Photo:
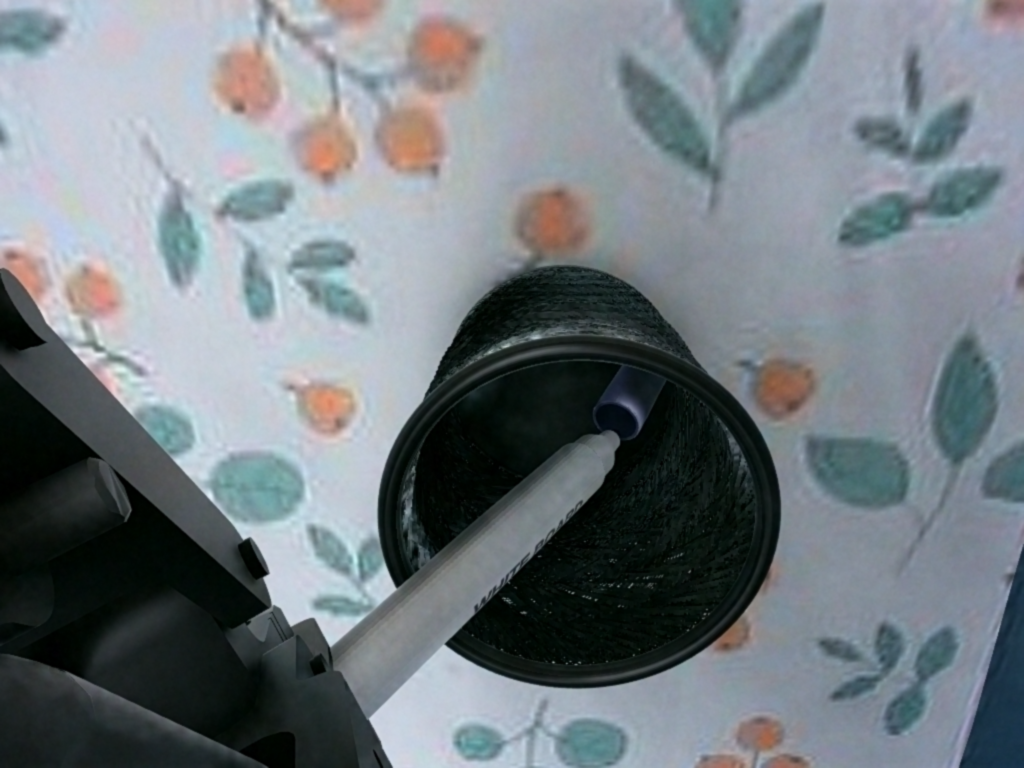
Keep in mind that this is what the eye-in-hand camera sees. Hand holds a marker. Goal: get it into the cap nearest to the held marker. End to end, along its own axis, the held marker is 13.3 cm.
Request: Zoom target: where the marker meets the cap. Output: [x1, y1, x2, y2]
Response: [560, 370, 700, 510]
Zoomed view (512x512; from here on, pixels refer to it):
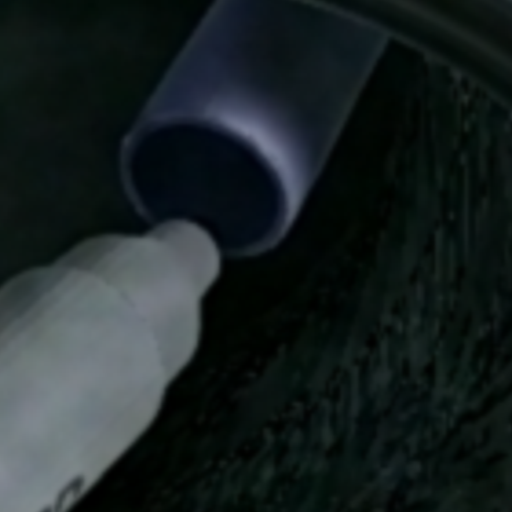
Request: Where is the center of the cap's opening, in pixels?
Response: [203, 187]
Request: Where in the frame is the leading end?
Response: [213, 227]
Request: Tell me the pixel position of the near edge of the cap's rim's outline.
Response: [232, 137]
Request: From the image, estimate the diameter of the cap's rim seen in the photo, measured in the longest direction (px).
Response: 160 px
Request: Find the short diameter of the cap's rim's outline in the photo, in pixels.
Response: 110 px
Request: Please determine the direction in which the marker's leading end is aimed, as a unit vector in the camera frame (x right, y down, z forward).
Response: [0.53, -0.33, 0.78]
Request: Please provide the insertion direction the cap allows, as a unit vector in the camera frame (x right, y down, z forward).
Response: [0.46, -0.58, 0.68]
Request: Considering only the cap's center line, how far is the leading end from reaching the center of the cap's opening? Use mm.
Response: 3.0 mm
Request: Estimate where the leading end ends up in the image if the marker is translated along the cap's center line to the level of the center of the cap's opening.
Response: [226, 205]
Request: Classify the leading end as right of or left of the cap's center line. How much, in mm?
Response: right, 2.4 mm
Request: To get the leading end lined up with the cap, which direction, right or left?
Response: left
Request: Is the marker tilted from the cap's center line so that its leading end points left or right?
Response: right
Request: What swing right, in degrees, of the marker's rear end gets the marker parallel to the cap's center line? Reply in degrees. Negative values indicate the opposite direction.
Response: +9.5
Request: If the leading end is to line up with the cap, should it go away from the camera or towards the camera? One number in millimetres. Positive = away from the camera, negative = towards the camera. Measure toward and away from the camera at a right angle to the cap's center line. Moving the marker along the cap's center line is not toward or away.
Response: -0.6
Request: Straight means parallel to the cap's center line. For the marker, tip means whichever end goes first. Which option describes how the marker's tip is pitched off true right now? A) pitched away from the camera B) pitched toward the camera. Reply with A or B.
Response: A
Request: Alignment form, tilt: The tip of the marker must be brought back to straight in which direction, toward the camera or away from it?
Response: The tip must be brought back 12.7° toward the camera.
